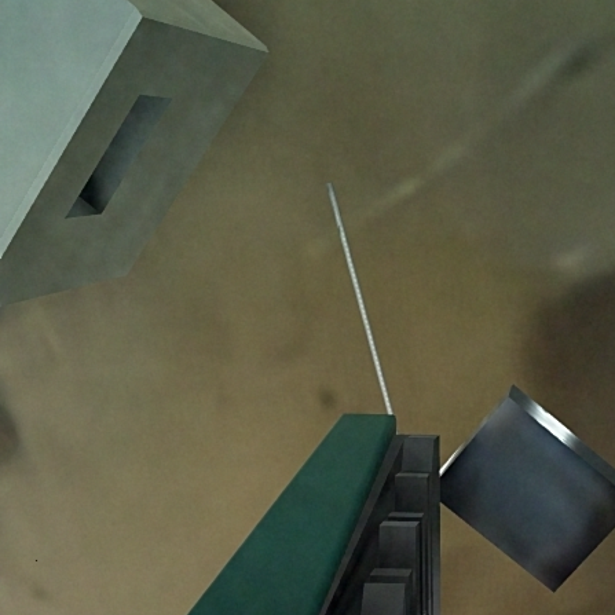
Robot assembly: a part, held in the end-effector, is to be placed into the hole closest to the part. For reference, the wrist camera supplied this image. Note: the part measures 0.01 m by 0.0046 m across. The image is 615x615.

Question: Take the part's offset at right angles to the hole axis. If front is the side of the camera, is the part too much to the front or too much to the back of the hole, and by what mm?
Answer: Too much to the front, 5.1 mm.
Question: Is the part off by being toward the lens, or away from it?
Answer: Toward the lens, 5.1 mm.
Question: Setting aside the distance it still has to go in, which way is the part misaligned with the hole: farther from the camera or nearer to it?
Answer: Nearer
